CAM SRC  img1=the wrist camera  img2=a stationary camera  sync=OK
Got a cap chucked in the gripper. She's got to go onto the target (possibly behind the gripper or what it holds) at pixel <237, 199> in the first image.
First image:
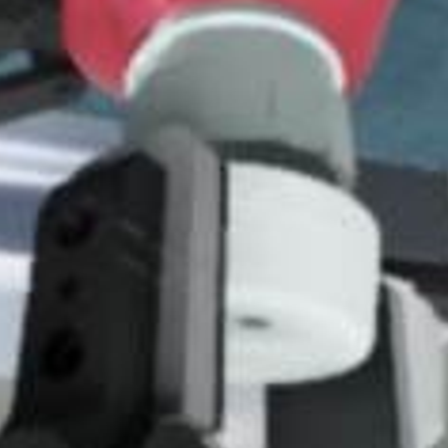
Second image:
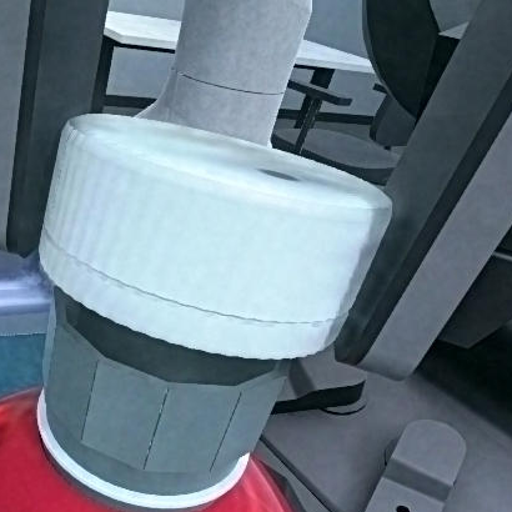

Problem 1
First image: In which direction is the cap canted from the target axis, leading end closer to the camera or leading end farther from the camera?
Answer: Closer
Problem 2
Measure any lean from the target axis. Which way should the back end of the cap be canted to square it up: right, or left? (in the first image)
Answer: It should be canted right.
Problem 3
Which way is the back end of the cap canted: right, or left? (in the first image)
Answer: It's canted left.
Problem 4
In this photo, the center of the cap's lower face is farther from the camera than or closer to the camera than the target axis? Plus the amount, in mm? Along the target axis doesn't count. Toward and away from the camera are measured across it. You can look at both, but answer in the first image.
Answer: Closer, 0.3 mm
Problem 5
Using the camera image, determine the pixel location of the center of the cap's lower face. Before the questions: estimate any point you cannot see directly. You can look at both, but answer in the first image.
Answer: (238,228)
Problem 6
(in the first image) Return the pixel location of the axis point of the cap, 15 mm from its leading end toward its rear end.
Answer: (226,326)
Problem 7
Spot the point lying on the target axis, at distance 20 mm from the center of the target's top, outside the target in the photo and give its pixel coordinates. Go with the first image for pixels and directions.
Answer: (237,323)
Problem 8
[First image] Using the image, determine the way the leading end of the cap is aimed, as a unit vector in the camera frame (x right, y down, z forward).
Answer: [0.11, -0.85, 0.52]
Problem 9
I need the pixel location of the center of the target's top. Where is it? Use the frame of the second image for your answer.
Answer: (174,312)
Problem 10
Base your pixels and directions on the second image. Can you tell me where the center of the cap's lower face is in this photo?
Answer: (185,282)
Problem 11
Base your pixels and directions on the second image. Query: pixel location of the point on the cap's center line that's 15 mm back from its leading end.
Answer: (219,173)
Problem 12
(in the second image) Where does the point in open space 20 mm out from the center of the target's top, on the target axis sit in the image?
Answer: (215,176)
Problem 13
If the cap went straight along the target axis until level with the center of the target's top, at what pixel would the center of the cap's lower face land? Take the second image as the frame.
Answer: (175,314)
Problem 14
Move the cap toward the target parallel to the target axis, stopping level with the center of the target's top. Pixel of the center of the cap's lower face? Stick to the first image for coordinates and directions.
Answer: (238,197)
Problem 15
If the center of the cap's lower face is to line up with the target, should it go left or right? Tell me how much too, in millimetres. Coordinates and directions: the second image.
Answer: Left, 0.2 mm
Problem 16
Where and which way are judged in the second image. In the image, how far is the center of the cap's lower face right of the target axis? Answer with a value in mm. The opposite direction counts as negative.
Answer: 0.2
